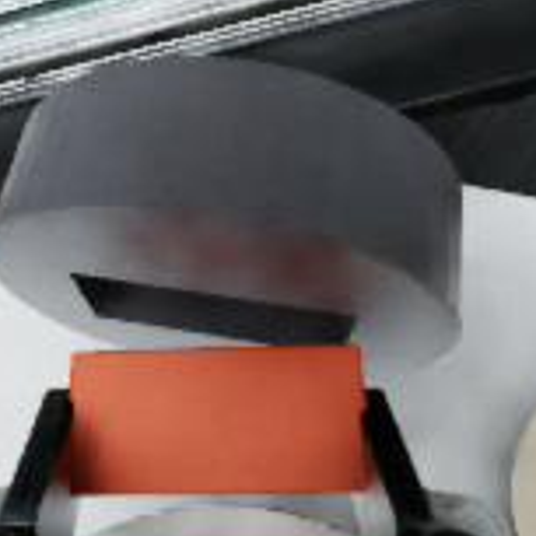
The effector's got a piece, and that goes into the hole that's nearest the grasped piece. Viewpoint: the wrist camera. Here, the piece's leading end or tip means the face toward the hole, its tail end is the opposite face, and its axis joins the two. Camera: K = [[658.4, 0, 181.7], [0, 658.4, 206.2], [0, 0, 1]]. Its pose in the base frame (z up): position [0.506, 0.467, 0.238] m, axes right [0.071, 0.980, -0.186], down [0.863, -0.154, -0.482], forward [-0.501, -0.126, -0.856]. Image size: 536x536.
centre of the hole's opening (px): (211, 316)
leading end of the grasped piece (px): (215, 354)
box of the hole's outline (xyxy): [68, 272, 358, 356]
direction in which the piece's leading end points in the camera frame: [-0.02, -0.94, 0.33]
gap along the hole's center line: 9 mm
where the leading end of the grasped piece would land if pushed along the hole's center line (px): (221, 315)

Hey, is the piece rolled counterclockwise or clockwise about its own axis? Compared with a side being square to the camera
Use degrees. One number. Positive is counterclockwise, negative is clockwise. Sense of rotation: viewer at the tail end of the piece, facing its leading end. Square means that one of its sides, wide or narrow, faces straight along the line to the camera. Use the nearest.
1

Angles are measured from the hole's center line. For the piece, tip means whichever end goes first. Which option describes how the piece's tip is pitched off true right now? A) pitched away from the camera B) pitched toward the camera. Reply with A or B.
B

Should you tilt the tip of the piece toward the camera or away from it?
away

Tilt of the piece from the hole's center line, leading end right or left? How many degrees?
left, 12°

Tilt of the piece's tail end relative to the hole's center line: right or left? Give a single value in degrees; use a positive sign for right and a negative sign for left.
12

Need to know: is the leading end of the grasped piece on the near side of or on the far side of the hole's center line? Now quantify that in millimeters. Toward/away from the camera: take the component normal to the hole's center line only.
Unclear from this view: probably between 8 mm to the near side and 3 mm to the far side. A closer look or another angle would help.

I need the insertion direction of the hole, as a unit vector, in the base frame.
[-0.96, 0.27, 0.00]

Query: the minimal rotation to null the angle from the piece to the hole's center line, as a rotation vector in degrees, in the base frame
[-3, -10, -10]

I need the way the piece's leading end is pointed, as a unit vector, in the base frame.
[-0.98, 0.09, 0.18]
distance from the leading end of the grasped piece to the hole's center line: 3 mm
